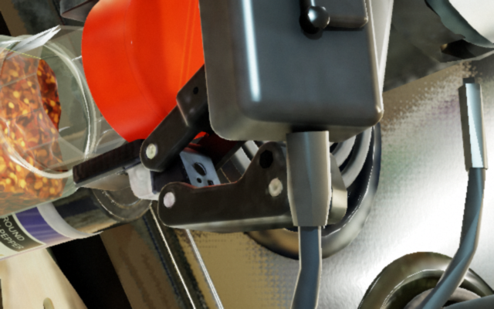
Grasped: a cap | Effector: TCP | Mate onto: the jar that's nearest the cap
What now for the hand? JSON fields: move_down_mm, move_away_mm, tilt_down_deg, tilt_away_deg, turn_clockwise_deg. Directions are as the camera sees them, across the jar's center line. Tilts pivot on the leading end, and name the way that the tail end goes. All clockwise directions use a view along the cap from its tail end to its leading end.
{"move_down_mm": -0.2, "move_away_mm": 3.0, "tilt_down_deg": 0, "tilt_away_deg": 0, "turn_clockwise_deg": 0}
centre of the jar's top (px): [84, 91]
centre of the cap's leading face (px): [138, 72]
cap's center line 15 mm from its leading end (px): [170, 60]
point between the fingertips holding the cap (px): [80, 100]
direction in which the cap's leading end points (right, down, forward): [-0.78, 0.24, 0.58]
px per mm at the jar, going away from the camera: 1.8
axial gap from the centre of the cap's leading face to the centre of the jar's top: 28 mm
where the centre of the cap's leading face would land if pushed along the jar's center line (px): [80, 93]
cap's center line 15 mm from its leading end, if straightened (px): [171, 60]
